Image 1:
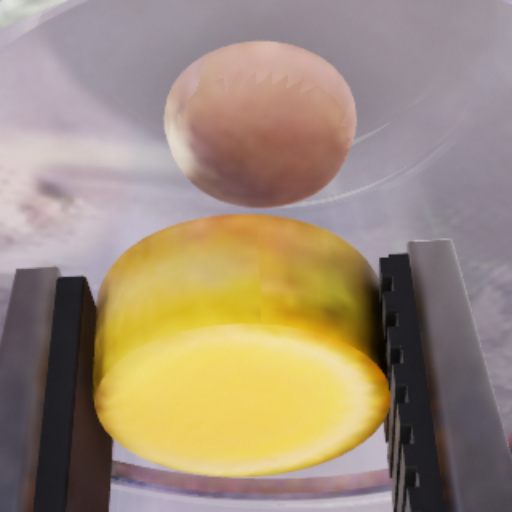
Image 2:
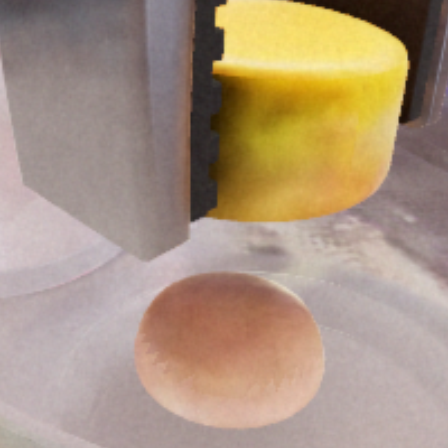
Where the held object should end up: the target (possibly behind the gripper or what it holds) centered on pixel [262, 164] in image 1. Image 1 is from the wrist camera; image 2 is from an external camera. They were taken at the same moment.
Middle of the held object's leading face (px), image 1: (239, 300)
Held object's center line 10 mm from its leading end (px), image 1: (238, 375)
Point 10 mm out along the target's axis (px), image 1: (263, 226)
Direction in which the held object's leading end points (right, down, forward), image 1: [0.03, -0.76, 0.65]
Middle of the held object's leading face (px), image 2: (247, 150)
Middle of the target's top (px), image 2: (230, 307)
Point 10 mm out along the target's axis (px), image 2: (234, 237)
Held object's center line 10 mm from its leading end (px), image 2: (258, 64)
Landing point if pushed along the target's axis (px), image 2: (236, 289)
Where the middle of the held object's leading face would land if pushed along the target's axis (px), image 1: (239, 176)
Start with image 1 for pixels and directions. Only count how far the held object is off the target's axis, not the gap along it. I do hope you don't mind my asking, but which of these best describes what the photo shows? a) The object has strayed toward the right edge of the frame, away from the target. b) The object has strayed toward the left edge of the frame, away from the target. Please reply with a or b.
b
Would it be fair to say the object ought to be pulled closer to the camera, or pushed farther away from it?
pulled
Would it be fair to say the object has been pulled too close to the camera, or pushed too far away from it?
pushed
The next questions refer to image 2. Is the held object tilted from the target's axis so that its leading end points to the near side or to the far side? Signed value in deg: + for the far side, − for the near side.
0.2
